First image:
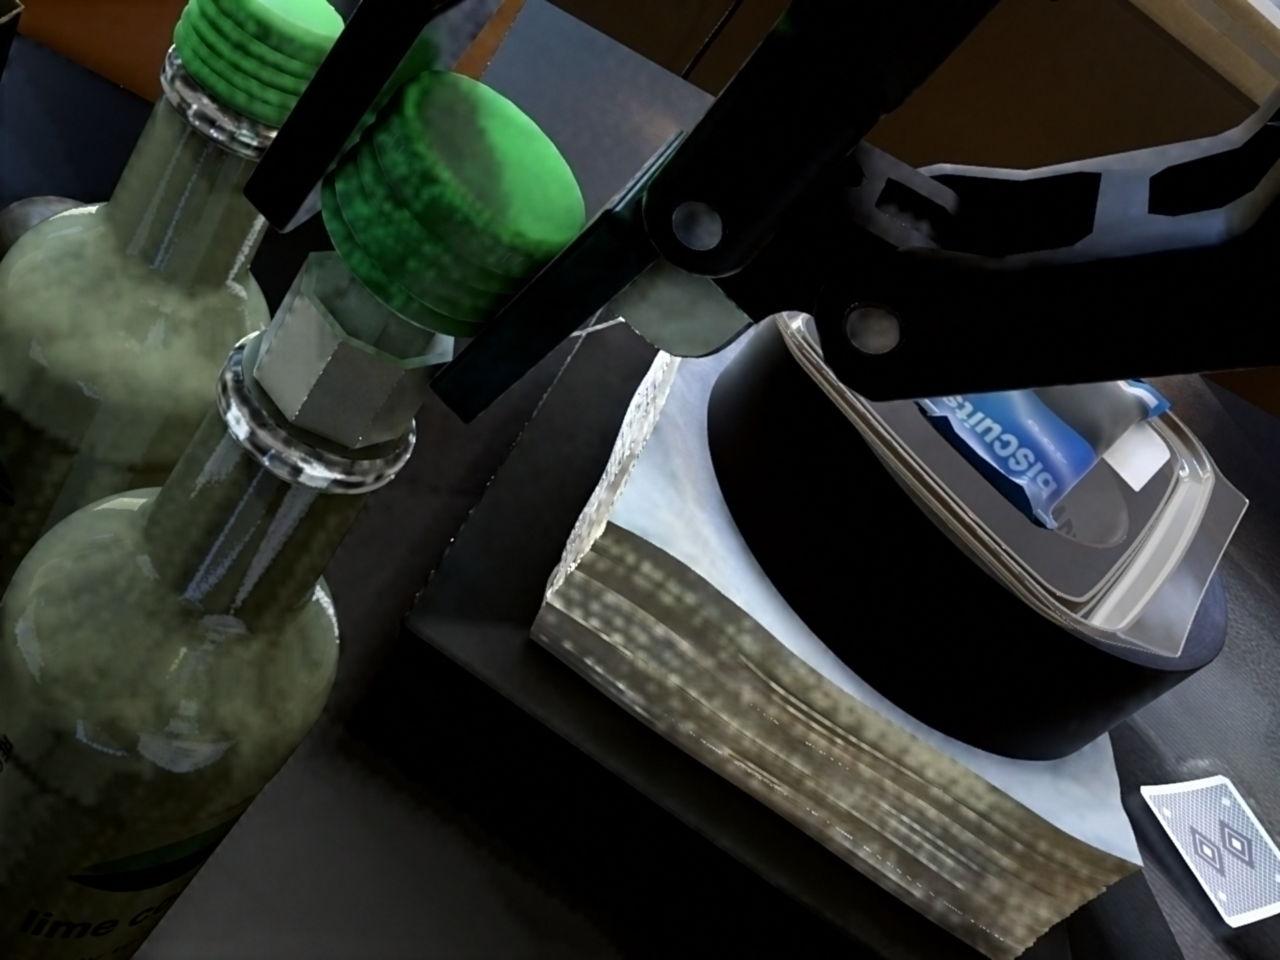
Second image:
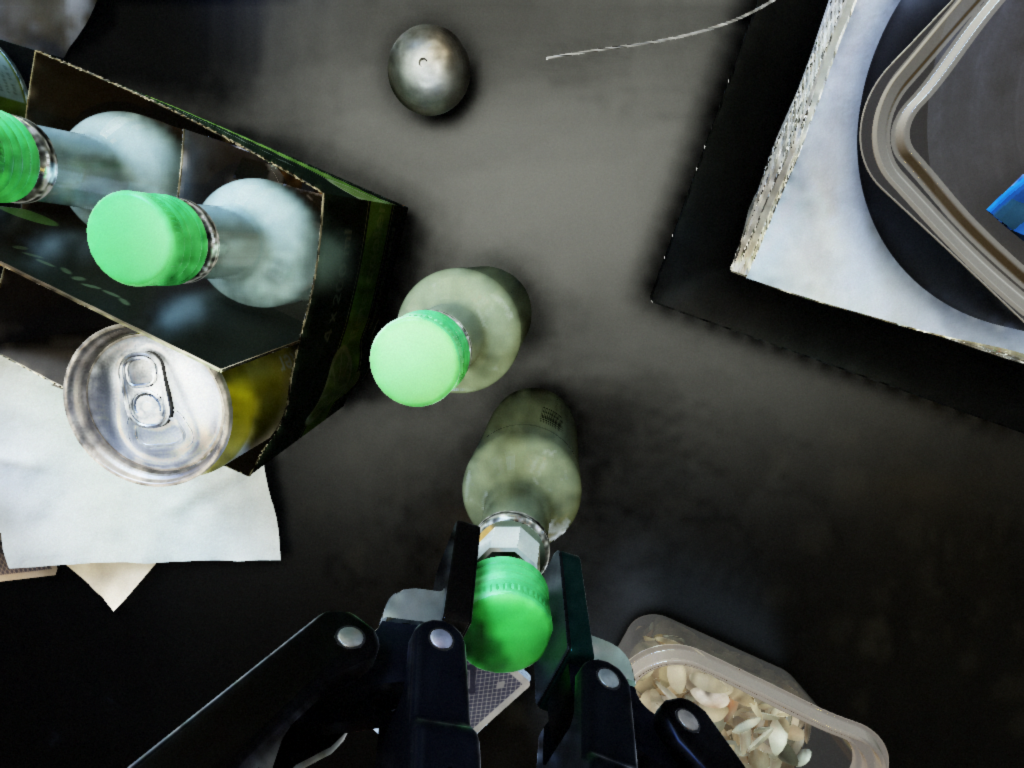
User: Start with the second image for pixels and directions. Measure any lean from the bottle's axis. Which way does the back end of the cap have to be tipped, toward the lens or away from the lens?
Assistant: Toward the lens
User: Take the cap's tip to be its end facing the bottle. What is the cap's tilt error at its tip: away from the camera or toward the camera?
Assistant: The tip is off by 4° toward the camera.
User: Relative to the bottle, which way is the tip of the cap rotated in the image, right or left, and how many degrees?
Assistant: Left, 9 degrees
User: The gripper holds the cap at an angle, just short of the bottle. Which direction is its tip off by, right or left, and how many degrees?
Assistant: Left, 9 degrees
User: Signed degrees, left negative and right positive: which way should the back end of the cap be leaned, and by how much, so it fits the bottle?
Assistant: -9°
